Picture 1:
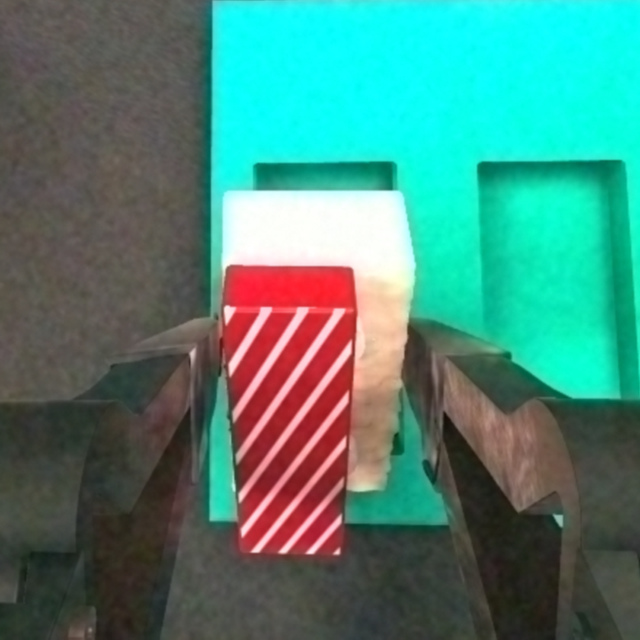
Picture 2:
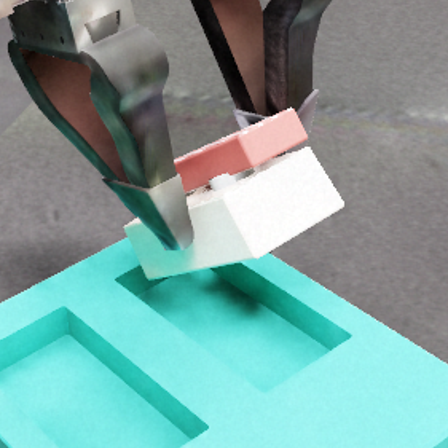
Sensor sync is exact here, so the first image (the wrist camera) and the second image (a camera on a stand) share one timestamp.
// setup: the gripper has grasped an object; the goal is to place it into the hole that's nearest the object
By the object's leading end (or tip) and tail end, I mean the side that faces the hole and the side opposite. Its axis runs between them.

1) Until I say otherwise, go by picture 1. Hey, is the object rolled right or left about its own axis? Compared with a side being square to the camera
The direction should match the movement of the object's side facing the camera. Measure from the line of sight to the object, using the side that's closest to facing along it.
Right
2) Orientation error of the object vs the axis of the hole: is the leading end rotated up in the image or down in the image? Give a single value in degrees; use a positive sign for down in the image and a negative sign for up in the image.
-37.8
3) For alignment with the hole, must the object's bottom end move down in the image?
Yes
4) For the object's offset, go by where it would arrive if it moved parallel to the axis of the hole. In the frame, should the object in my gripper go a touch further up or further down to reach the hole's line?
down
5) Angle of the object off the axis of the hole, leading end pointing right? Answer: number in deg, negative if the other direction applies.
-0.6
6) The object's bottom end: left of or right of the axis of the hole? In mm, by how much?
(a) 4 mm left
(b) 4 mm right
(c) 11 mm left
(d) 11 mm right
a
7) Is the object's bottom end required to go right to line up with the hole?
Yes
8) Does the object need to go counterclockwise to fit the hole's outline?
Yes
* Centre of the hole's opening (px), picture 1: [326, 305]
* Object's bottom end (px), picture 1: [310, 309]
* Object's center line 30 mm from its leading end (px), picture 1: [311, 433]
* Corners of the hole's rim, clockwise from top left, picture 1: [252, 162], [397, 161], [404, 456], [253, 454]
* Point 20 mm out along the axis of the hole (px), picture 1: [328, 321]
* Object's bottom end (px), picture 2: [241, 248]
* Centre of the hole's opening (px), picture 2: [227, 306]
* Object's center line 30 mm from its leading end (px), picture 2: [198, 163]
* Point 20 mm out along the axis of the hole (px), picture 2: [224, 257]
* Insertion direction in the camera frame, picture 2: [0.12, 0.86, 0.49]
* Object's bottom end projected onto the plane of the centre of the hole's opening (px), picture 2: [243, 305]
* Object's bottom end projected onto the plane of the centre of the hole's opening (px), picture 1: [310, 292]
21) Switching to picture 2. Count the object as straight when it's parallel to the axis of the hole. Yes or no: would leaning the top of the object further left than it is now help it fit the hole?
no
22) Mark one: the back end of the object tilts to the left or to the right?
left
